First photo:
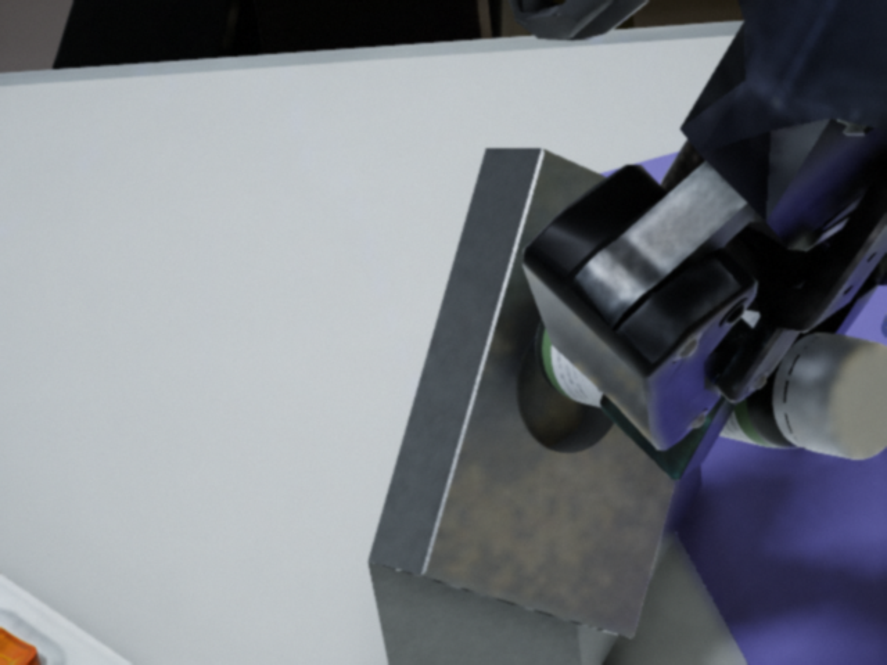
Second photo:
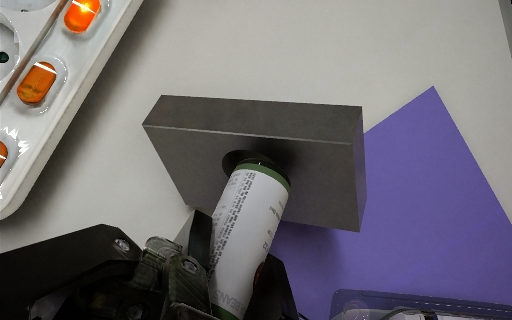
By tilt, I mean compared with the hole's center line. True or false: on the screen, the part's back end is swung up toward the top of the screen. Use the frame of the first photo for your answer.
False
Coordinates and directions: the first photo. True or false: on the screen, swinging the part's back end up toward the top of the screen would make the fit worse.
False
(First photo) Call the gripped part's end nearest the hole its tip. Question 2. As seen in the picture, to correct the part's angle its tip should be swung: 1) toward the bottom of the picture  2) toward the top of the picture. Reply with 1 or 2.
1
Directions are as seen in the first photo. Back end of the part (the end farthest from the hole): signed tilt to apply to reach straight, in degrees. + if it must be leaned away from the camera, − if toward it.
-4°
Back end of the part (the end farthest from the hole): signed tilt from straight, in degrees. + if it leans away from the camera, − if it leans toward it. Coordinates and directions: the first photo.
4°
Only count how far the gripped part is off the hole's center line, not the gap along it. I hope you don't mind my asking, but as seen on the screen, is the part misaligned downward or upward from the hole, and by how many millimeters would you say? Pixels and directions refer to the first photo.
Upward, 9.0 mm
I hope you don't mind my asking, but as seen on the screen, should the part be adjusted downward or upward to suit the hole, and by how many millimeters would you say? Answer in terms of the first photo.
Downward, 9.0 mm
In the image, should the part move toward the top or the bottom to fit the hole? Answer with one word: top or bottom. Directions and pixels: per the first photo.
bottom
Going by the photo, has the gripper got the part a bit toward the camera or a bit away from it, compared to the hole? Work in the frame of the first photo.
A bit toward the camera, 4.2 mm.
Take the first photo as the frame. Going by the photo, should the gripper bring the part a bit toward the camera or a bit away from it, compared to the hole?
A bit away from the camera, 4.2 mm.
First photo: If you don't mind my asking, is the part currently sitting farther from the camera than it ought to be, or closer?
closer
